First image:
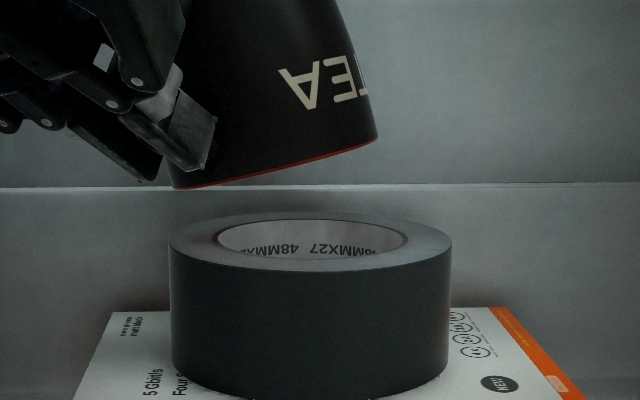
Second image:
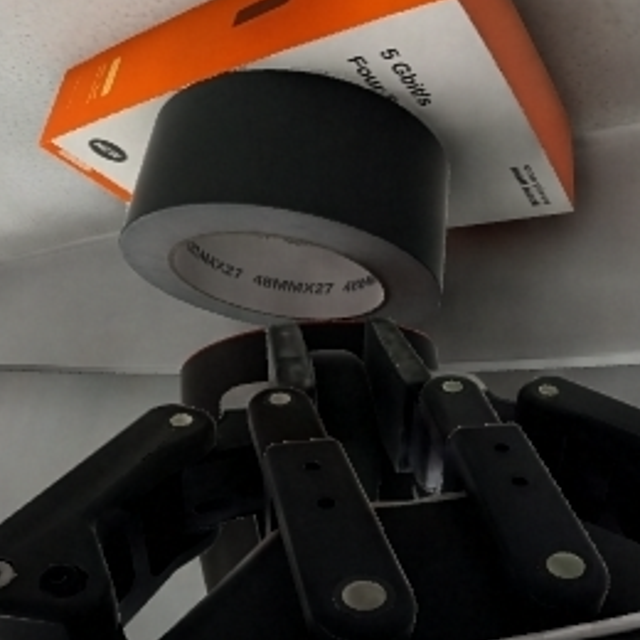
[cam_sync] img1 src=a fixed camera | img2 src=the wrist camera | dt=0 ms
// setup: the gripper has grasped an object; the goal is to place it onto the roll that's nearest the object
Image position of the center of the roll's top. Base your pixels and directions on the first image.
(310, 236)
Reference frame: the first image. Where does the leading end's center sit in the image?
(276, 164)
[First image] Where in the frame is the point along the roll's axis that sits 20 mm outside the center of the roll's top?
(310, 189)
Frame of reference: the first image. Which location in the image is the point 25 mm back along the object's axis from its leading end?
(261, 106)
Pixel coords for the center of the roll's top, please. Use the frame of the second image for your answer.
(277, 282)
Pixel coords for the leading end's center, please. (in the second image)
(309, 367)
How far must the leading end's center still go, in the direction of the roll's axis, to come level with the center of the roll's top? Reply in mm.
29.1 mm
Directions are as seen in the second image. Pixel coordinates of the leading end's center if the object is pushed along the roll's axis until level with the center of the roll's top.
(322, 288)
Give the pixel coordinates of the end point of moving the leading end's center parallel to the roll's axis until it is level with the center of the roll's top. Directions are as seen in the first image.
(276, 233)
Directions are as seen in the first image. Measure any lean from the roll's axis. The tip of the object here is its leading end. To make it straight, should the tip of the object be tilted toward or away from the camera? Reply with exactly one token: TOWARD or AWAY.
AWAY
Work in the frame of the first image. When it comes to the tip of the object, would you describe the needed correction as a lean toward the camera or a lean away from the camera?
Away
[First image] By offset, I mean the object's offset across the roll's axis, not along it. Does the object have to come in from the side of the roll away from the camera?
Yes
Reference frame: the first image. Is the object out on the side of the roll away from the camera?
Yes
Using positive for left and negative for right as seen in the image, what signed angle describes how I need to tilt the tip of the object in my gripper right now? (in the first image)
14°
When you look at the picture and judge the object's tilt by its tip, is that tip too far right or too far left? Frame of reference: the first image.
The tip is too far right.
